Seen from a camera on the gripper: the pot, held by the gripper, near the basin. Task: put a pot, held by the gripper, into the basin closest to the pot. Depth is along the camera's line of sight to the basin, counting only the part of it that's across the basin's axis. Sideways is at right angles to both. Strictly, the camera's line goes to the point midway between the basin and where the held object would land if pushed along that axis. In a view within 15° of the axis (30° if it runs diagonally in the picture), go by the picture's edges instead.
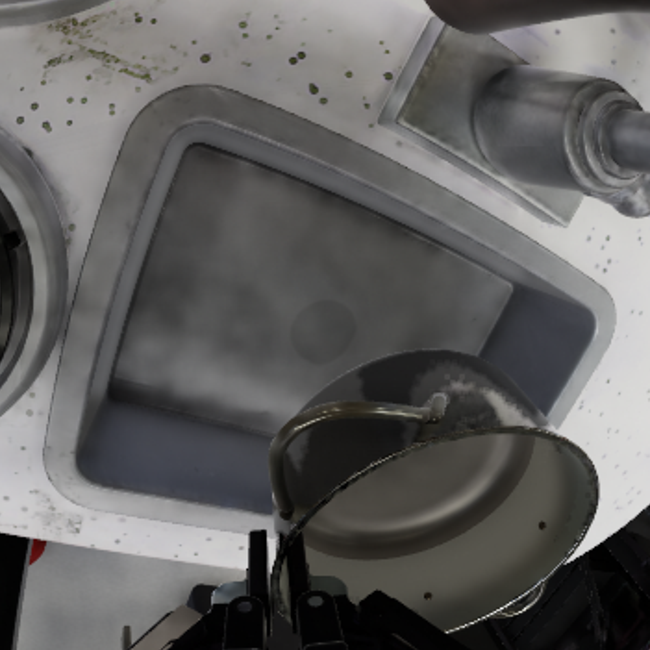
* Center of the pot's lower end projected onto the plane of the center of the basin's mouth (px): [383, 427]
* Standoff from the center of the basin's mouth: 20.8 mm
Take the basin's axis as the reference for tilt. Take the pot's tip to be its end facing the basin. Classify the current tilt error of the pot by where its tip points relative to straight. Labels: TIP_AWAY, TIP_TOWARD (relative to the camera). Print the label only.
TIP_TOWARD
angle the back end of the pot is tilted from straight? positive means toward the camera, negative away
-4.5°
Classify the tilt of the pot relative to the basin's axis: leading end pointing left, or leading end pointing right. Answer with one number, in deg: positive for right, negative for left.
8.4
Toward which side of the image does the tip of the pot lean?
Right
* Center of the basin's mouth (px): [363, 385]
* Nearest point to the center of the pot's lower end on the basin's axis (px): [379, 407]
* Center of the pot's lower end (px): [400, 451]
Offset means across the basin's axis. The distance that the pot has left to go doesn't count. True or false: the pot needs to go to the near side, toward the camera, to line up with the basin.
True
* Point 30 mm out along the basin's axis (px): [387, 419]
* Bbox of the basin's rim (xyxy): [68, 109, 607, 547]
